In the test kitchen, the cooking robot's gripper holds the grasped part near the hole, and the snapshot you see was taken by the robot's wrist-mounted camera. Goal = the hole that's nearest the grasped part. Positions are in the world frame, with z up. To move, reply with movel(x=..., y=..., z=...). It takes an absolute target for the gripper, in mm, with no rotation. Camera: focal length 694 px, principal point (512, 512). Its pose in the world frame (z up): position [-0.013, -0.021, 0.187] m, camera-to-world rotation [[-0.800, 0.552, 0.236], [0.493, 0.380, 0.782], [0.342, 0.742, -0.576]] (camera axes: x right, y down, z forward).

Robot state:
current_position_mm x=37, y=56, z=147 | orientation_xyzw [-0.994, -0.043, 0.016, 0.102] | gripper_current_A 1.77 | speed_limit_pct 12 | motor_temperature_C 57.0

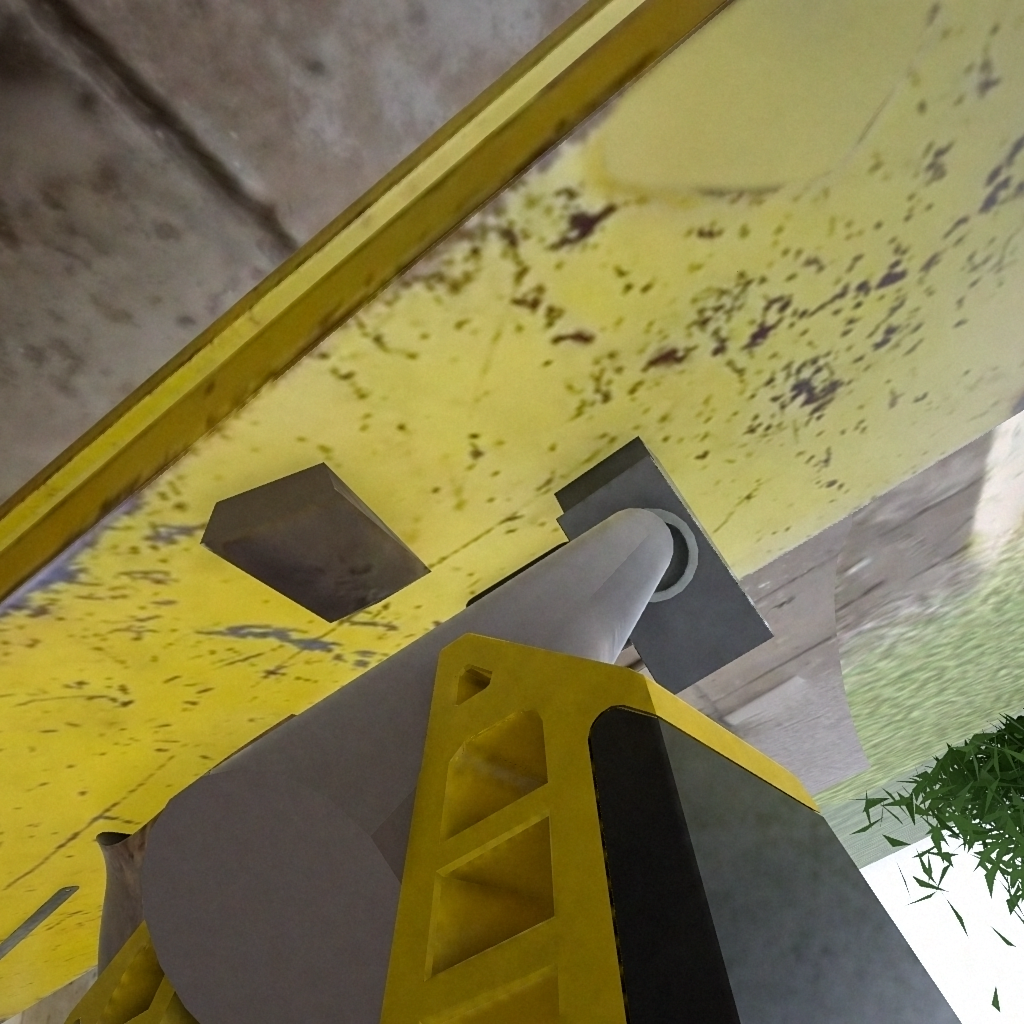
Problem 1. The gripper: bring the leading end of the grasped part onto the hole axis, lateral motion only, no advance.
movel(x=35, y=58, z=152)
